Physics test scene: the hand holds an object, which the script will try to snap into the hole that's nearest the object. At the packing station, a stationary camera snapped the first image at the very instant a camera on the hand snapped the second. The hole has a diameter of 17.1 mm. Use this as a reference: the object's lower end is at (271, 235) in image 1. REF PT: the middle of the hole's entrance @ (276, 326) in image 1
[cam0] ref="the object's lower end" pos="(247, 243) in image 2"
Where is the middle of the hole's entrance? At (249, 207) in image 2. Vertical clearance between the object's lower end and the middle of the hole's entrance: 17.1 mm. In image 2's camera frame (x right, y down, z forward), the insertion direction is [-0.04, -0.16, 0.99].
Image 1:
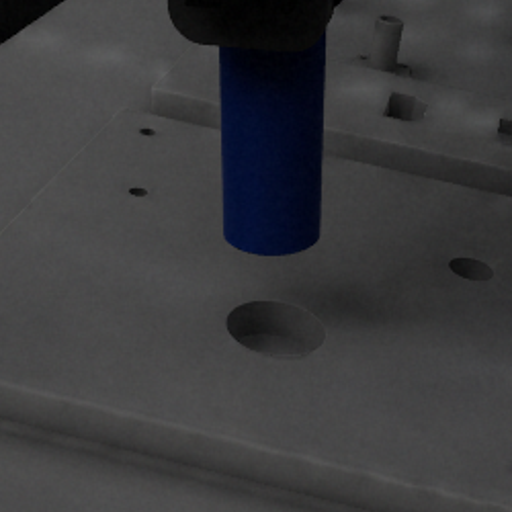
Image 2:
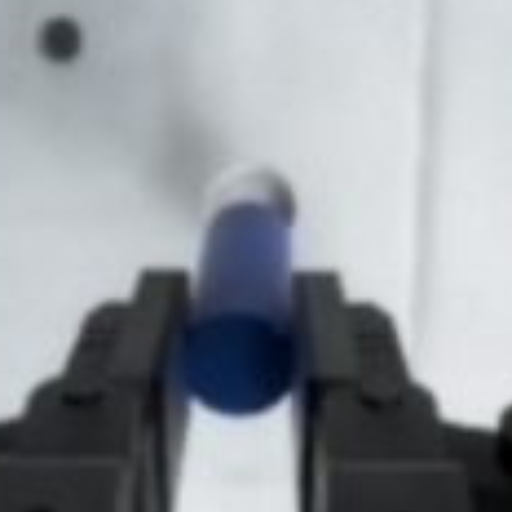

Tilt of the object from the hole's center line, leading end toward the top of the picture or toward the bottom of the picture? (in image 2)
up
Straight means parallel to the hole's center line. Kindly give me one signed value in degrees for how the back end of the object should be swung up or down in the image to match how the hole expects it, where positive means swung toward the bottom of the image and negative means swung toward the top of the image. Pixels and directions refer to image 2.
-8.0°
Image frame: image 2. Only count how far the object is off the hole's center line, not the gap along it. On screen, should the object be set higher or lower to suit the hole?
higher
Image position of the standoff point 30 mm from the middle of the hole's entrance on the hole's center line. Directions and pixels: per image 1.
(302, 169)
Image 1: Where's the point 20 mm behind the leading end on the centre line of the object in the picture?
(272, 119)
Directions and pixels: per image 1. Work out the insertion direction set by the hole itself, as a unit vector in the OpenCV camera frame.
[-0.16, 0.81, 0.56]
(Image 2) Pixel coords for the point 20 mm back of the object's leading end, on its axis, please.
(244, 286)
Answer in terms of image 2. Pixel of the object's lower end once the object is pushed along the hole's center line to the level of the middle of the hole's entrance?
(248, 224)
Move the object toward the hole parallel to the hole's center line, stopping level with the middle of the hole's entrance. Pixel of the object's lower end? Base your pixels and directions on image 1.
(258, 321)
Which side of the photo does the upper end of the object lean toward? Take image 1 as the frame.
The left.
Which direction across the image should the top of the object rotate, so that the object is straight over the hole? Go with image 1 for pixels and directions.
Right
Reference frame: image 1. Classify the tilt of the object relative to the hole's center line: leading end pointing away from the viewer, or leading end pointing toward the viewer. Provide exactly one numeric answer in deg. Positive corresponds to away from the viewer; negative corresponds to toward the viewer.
-2.3
